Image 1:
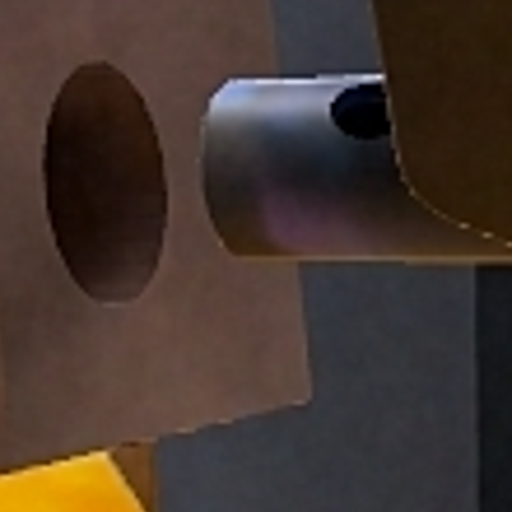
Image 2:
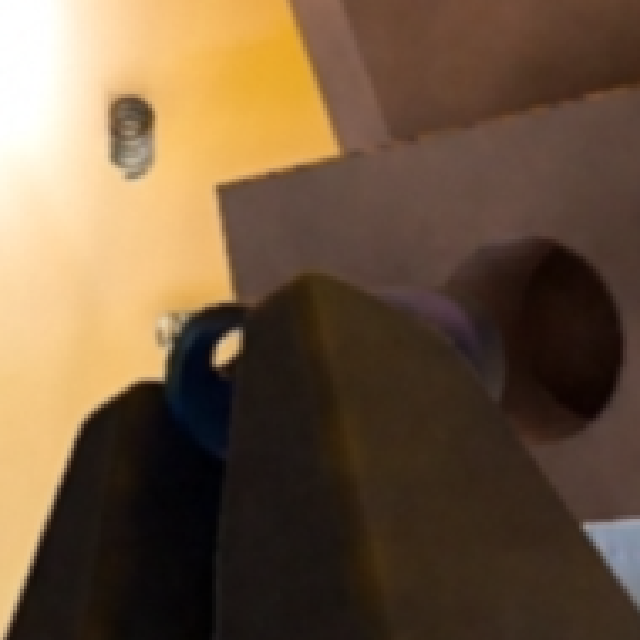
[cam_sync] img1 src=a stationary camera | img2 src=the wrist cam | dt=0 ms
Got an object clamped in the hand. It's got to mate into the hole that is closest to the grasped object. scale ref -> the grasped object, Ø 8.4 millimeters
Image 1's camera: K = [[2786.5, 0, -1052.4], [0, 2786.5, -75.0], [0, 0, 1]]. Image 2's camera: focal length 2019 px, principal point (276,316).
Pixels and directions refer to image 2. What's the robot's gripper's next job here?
Swing the object's back end 5° nearer to the camera, pivoting on its leading end. Move the object 2.6 mm nearer to the camera. Then slide it straight in.
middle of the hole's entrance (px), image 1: (106,183)
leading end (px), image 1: (231,170)
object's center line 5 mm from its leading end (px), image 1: (342,168)
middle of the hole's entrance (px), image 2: (525,341)
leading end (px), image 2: (444,361)
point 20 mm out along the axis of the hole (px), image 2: (333,377)
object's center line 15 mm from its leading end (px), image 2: (270,385)
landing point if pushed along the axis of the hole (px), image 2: (486,353)
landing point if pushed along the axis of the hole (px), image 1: (132,174)
